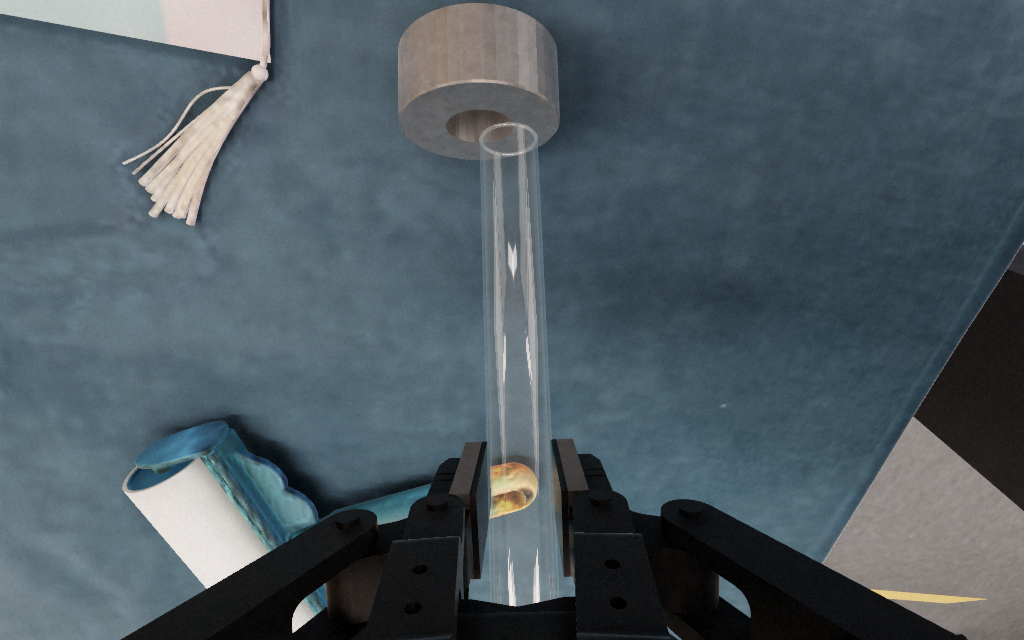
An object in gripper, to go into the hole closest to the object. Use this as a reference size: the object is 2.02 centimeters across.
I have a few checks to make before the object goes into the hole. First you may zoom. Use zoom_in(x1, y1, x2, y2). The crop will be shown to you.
zoom_in(420, 90, 700, 370)
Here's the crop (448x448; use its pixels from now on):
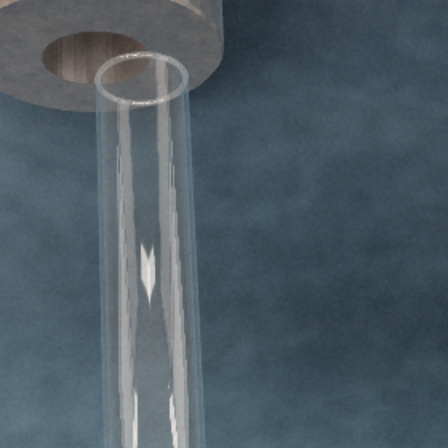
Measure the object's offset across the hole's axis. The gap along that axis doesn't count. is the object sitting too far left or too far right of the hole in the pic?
too far right
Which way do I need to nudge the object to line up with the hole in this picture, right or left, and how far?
Left, 10 mm
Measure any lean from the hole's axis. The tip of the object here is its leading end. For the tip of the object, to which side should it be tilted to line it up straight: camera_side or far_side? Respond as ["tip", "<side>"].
["tip", "camera_side"]
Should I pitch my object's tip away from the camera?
No.
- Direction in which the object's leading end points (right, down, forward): [-0.03, -0.98, 0.19]
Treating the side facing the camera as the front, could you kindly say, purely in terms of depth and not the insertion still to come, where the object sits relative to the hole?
Behind it
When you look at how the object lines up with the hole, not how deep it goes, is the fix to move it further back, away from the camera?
No
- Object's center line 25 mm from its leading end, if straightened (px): [145, 190]
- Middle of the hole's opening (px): [96, 59]
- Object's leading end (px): [141, 77]
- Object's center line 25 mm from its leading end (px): [145, 185]
